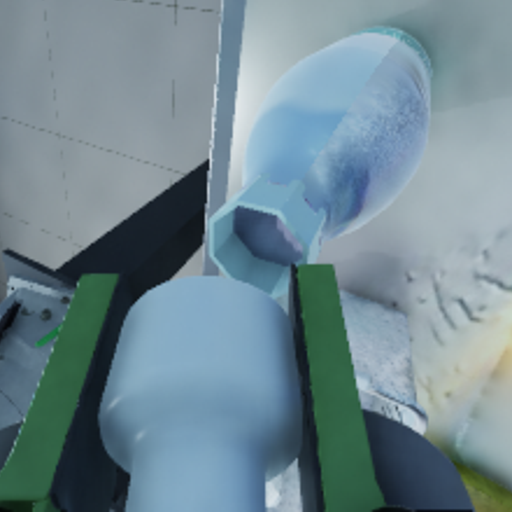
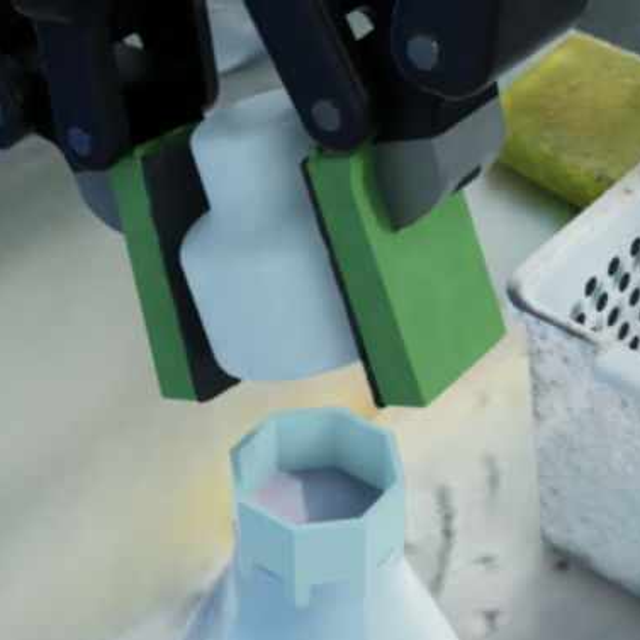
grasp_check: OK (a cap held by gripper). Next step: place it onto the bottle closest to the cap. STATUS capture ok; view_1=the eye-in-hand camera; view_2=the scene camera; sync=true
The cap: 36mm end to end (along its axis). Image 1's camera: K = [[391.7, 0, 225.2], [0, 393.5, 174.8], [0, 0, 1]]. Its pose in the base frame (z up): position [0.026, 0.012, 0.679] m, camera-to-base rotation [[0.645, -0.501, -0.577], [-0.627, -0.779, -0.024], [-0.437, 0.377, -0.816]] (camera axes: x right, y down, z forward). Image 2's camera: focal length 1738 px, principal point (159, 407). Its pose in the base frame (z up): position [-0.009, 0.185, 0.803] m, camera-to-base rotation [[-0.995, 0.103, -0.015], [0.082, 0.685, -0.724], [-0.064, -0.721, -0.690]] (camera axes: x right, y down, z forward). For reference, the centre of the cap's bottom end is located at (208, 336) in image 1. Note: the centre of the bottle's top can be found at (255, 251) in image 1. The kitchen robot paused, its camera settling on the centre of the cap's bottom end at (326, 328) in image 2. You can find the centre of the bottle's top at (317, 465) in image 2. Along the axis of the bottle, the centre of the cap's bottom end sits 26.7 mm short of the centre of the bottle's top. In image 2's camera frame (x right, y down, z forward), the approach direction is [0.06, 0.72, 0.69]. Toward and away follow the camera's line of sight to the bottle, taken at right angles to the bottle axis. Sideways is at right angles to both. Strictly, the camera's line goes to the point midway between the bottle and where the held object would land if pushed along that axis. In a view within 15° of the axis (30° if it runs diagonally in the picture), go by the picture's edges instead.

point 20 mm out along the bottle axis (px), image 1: (220, 301)
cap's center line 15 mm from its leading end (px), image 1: (203, 408)
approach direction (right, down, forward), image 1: [0.44, -0.38, 0.82]
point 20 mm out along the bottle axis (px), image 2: (317, 374)
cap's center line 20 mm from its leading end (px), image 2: (284, 211)
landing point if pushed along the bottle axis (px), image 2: (326, 451)
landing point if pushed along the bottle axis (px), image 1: (257, 263)

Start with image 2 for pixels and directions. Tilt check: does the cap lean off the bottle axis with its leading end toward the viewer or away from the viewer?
toward

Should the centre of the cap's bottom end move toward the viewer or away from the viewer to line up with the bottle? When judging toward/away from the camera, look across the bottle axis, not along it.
toward

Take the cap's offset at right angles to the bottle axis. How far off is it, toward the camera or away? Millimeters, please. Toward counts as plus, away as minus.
-3.2 mm

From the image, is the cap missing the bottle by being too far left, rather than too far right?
No

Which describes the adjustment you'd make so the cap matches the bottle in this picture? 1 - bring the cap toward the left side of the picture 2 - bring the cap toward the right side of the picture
1

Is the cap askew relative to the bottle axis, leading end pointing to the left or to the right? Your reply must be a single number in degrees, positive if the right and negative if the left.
18
